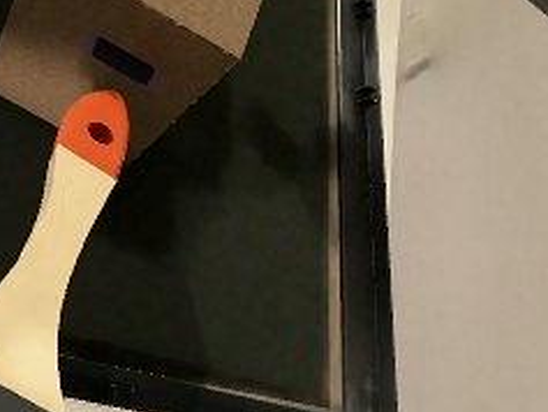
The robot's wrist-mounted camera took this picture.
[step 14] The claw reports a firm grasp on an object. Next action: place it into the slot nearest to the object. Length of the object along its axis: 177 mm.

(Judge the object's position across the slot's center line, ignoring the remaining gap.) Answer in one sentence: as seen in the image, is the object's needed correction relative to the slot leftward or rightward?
Its needed correction is leftward.
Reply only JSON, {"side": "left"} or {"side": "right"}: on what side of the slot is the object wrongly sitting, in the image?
{"side": "right"}
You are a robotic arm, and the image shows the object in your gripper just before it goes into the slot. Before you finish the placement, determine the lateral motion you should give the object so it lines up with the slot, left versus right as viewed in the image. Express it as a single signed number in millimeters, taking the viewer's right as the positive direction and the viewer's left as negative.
-2.6 mm
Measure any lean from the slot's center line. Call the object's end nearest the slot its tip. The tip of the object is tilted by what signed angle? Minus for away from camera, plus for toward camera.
-13.1°
